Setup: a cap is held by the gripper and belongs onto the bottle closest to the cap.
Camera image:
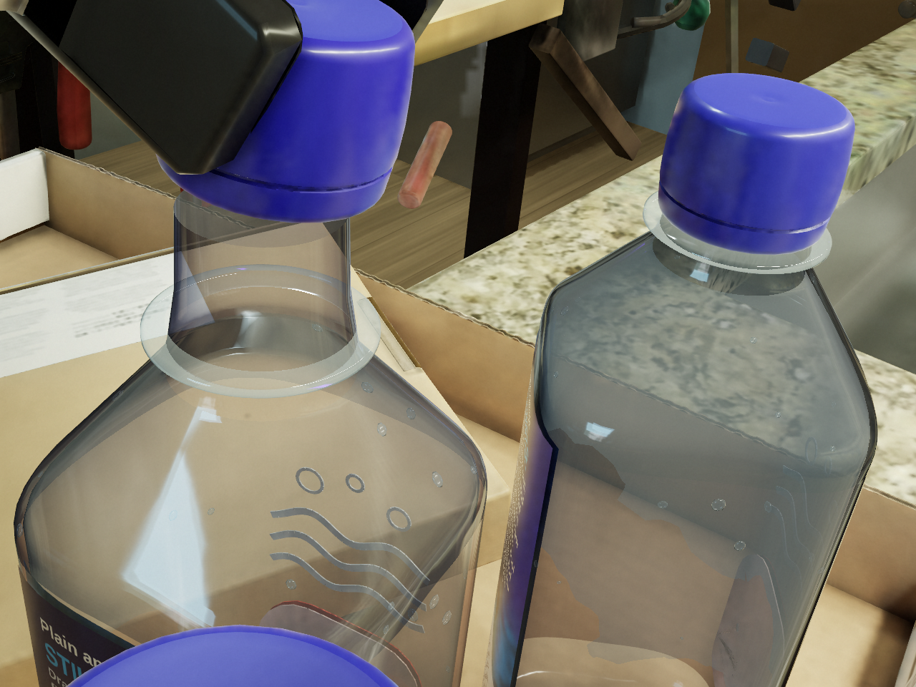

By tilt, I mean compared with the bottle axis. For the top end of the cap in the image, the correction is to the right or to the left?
left
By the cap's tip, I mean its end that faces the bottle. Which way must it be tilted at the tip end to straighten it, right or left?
right
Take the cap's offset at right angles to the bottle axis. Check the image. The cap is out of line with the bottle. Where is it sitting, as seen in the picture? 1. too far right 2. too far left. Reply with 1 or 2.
1
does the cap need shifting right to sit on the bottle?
no
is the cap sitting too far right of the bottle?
yes
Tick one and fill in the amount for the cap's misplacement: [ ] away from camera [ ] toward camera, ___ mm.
Toward camera, 1.1 mm
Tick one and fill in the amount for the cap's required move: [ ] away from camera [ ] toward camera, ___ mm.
Away from camera, 1.1 mm
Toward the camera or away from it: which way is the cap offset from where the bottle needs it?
Toward
